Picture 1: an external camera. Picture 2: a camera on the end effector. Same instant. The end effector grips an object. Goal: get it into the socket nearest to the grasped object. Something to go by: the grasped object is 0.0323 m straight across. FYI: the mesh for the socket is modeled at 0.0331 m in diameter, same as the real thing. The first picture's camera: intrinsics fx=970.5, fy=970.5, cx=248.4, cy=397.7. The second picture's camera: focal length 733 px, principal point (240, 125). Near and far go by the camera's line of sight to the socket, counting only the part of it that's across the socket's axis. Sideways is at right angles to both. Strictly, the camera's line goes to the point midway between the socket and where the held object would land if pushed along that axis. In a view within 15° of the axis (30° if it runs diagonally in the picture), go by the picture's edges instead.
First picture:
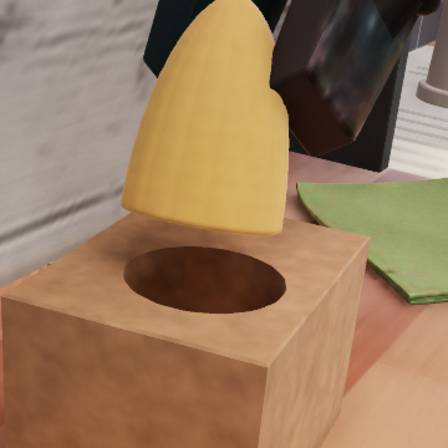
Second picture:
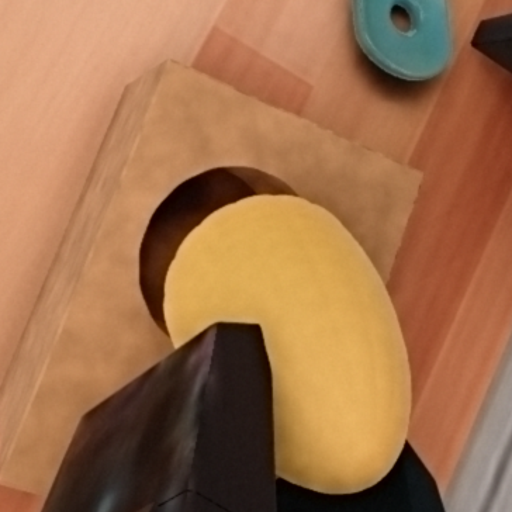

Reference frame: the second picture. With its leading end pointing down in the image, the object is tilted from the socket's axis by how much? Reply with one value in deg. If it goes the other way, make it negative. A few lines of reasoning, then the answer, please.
Leading end at (265, 291)
30 mm back along its center line: (327, 397)
If it were straight, that would be at (348, 333)
The difference has a component of 67.2 px down in the image
At about 8.55 px/mm, that's 67.2 / 8.55 = 7.9 mm
Its rear end leans asin(7.9 / 30) = 15° that way, so its leading end points up in the image
Answer: -15
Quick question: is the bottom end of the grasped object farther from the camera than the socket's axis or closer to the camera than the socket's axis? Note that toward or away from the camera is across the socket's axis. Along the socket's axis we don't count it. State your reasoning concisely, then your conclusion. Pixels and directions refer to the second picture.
The second picture: leading end at (265, 291), socket at (234, 262)
The first picture: leading end at (200, 220), socket at (205, 277)
Let g be the gap along the axis, d the offset away from the second picture's camera, and s the offset downward in the second picture
s ≈ 2.1 mm
In the second picture it looks 6.4 mm out along the axis: 0.32 g + 0.95 d - 0.02 s = 6.4
In the first picture it looks 11.3 mm out along the axis: 0.92 g + 0.17 d + 0.36 s = 11.3
Solving: g = 10.9 mm, d = 3.1 mm
Answer: farther
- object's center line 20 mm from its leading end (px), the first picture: (216, 118)
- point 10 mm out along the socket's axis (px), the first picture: (209, 231)
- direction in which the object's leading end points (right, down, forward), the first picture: [-0.17, 0.95, 0.26]
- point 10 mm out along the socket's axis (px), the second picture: (252, 270)
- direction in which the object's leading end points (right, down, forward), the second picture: [-0.22, -0.21, 0.95]
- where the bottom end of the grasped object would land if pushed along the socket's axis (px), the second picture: (244, 280)
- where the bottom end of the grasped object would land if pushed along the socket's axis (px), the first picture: (196, 270)
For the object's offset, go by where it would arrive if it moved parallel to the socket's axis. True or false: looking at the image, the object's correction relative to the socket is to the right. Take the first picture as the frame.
True
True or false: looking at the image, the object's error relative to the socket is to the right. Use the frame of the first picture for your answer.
False
